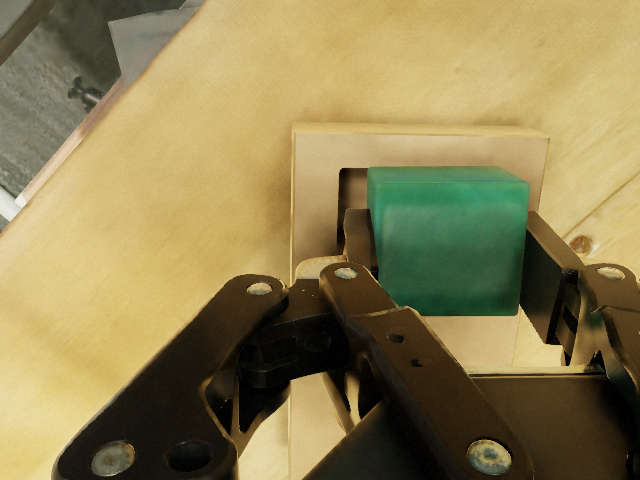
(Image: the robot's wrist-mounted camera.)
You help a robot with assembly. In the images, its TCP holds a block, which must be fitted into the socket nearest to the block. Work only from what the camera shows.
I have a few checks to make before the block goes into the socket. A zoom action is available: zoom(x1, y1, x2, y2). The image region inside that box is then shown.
zoom(260, 140, 590, 470)
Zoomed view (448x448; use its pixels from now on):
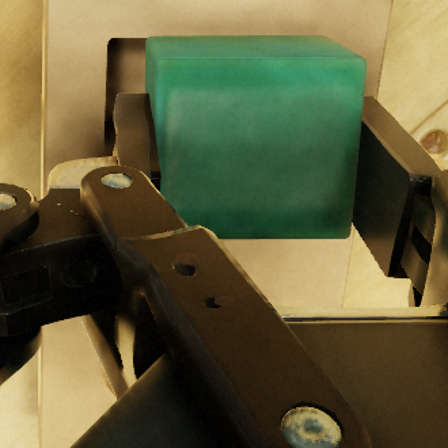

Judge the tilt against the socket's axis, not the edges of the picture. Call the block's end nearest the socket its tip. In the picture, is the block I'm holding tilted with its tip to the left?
No

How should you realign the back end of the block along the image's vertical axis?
Tilt it down

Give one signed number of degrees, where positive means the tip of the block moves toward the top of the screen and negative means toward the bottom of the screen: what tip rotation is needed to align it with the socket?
3

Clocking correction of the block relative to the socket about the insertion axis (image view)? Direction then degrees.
CW 2 deg

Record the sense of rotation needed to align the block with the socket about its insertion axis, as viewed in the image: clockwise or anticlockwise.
clockwise

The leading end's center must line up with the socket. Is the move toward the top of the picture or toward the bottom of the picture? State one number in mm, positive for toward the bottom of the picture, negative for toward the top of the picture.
+2.7

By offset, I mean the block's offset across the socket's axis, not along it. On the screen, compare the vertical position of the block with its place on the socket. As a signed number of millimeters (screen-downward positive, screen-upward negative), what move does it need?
+2.7 mm

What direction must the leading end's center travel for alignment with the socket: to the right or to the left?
Left

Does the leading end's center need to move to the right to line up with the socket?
No
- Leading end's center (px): [231, 116]
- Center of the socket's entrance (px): [193, 122]
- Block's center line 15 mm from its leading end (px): [245, 135]
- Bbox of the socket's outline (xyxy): [101, 37, 292, 199]
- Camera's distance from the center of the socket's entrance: 18.0 cm
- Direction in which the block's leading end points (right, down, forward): [-0.01, -0.28, 0.96]
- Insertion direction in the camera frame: [-0.07, -0.34, 0.94]
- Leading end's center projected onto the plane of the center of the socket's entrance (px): [226, 110]
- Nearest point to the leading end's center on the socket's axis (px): [198, 128]
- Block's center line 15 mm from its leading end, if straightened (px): [250, 139]
